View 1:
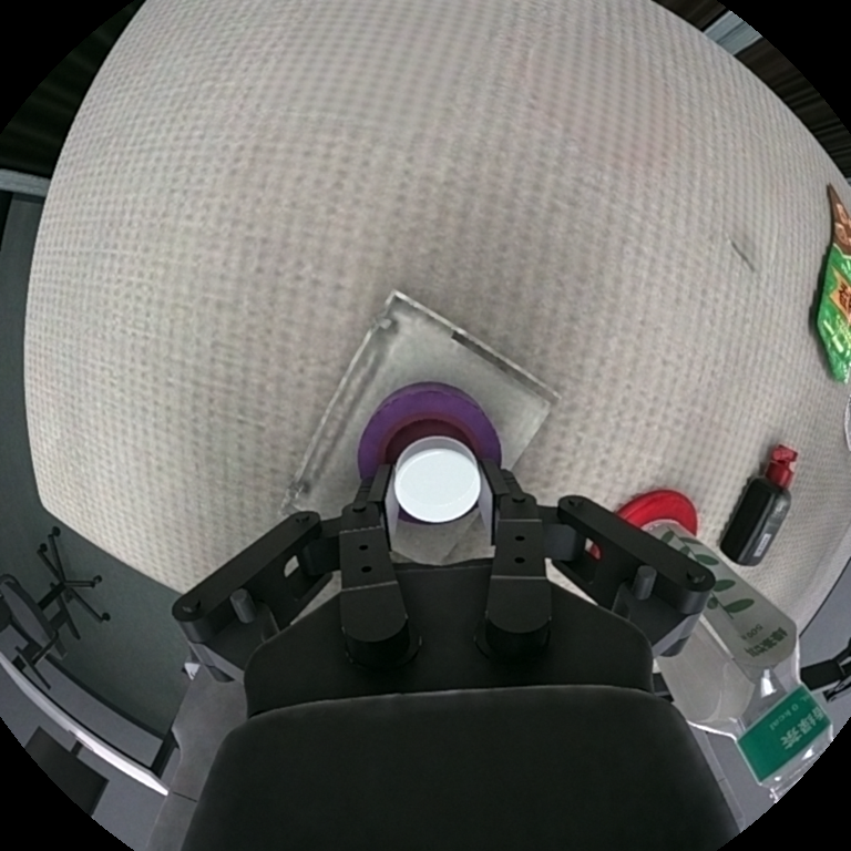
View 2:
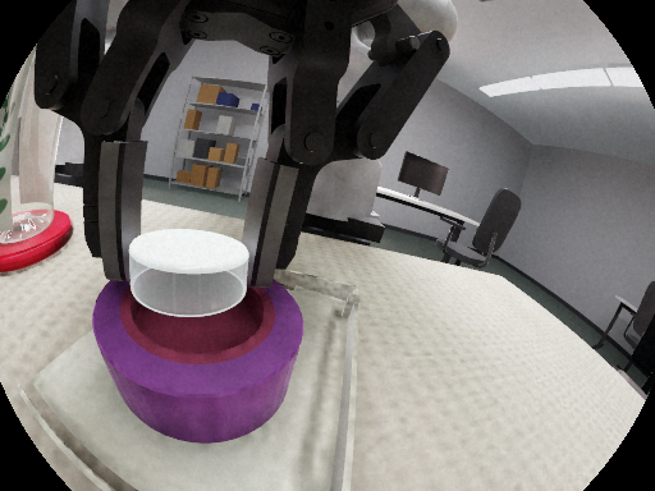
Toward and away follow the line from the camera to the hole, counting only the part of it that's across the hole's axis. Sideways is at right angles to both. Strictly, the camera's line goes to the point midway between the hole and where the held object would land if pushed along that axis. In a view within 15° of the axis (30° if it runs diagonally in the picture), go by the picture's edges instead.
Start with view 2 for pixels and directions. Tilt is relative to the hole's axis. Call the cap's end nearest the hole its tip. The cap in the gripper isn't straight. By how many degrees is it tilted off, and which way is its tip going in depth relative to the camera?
6°, tip toward the camera
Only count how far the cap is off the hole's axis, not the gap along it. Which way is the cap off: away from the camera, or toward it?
away
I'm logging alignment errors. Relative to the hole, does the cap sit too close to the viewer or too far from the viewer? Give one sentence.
It sits too far from the viewer.
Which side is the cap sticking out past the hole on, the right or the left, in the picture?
left
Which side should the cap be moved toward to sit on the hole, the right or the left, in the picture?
right
